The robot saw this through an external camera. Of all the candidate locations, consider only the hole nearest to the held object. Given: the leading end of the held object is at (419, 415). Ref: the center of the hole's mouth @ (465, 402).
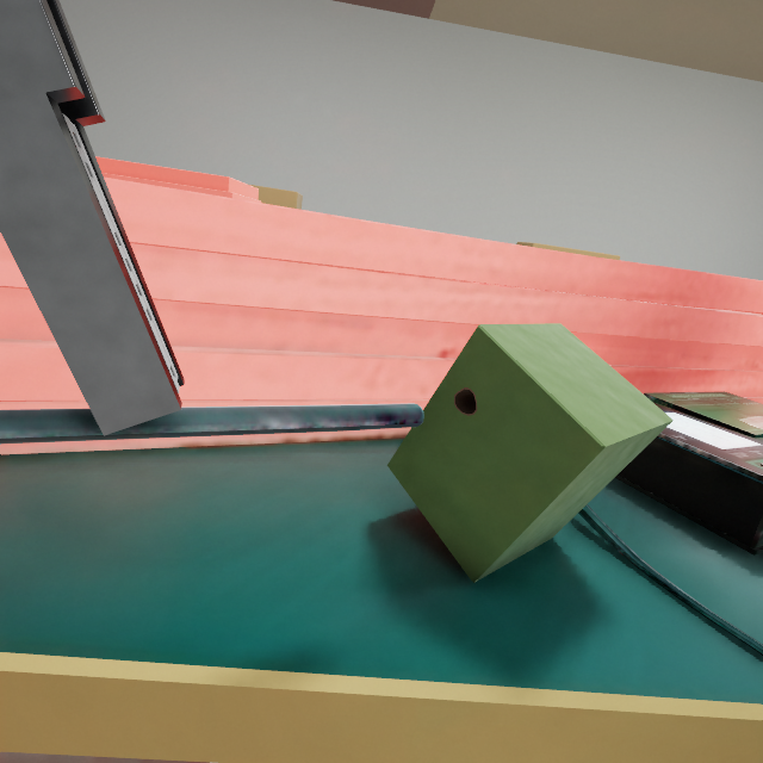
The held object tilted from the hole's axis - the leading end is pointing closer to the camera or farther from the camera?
closer
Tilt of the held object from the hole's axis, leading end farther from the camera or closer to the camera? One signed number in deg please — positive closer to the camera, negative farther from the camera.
10
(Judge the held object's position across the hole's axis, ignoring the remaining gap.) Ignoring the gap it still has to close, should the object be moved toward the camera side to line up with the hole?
No
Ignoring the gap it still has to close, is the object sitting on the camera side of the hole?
Yes
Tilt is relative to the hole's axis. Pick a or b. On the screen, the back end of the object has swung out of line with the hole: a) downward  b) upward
b
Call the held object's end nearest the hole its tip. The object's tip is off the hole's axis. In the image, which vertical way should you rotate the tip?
Up
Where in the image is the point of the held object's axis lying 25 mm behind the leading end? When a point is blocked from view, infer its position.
(322, 417)
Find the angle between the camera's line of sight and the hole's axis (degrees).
38
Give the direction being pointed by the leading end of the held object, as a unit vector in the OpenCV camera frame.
[0.84, 0.01, 0.54]
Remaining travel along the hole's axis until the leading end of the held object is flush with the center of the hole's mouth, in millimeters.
28.0 mm
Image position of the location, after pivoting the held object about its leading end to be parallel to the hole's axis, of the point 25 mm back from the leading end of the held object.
(334, 431)
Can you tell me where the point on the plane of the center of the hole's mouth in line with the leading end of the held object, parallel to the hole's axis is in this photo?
(490, 401)
